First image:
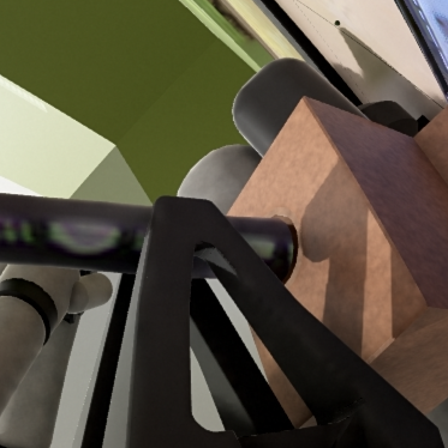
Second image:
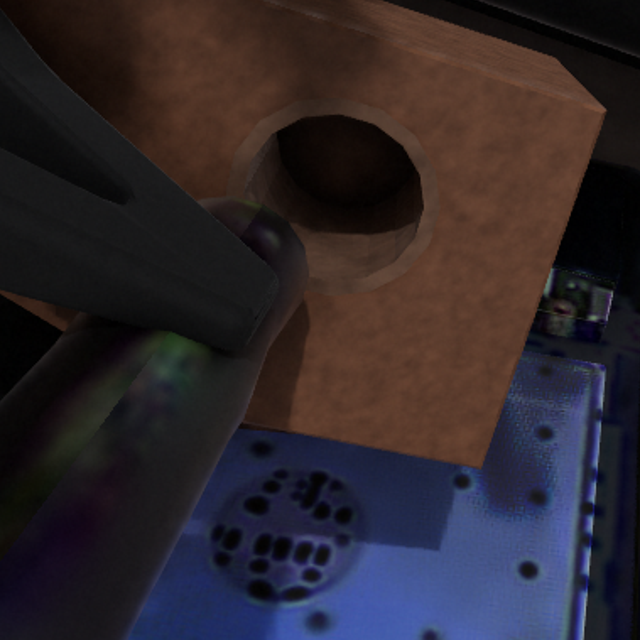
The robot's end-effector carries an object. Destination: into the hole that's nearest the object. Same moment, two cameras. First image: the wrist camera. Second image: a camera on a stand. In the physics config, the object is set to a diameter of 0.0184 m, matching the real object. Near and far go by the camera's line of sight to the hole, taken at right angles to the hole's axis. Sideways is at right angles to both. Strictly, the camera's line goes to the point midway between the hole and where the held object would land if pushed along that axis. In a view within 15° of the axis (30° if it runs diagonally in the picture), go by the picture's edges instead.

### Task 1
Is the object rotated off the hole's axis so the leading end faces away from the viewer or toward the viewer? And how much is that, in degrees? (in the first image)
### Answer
1° away

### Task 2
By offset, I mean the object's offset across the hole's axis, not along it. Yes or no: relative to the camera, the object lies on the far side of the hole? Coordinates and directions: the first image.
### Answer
No

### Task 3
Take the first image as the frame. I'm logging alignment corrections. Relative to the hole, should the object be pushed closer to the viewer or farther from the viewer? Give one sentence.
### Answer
It should be pushed farther from the viewer.

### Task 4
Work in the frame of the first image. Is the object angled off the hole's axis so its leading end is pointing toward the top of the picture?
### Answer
yes

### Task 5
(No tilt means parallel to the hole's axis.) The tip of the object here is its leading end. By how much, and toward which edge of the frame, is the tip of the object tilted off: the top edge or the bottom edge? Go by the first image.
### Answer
3° toward the top edge

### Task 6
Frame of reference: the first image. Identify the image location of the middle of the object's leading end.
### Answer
[277, 252]

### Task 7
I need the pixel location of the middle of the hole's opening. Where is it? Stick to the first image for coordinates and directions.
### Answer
[274, 252]

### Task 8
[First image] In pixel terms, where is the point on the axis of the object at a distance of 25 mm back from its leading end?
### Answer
[194, 244]

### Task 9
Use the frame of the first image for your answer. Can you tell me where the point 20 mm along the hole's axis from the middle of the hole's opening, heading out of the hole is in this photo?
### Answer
[215, 242]

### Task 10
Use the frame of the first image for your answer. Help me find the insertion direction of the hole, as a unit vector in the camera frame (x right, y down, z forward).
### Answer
[0.85, 0.11, 0.52]

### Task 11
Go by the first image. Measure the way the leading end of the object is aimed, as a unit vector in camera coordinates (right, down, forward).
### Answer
[0.85, 0.05, 0.53]

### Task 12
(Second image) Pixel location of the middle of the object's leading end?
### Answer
[234, 265]

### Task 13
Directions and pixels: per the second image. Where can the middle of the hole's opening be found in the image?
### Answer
[335, 200]

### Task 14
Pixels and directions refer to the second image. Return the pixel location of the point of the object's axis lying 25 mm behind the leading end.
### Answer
[180, 342]

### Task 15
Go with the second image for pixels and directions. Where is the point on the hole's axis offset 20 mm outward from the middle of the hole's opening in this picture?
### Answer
[322, 251]

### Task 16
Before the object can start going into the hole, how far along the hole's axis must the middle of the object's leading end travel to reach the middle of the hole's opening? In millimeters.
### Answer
8 mm

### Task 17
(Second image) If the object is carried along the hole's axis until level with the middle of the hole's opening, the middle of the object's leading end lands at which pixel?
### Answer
[245, 243]

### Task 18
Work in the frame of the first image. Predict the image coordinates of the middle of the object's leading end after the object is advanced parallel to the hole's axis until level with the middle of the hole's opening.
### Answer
[301, 256]
